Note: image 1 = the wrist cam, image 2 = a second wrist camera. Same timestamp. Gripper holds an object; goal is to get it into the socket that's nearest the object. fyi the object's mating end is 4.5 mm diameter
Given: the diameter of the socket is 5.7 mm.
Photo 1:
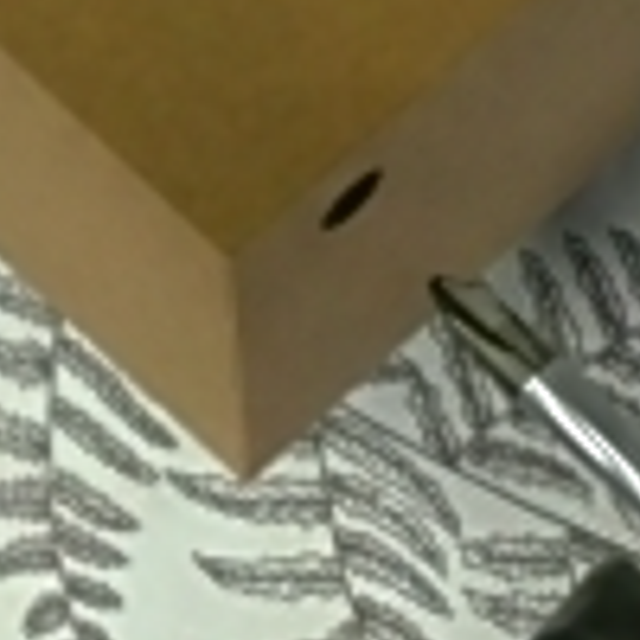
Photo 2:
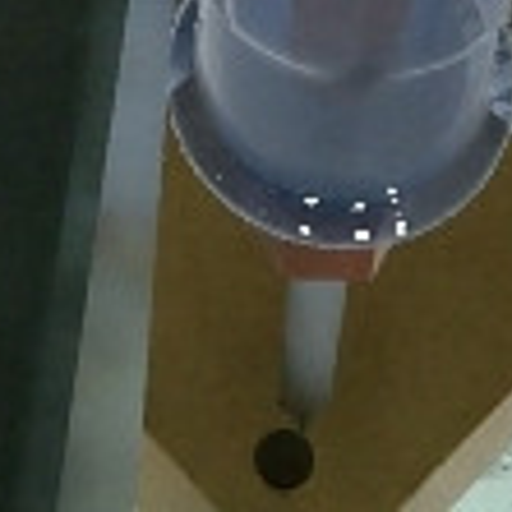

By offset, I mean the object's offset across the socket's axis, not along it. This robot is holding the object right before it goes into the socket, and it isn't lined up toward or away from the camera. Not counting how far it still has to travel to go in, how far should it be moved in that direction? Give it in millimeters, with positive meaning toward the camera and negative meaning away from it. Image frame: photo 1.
+2 mm
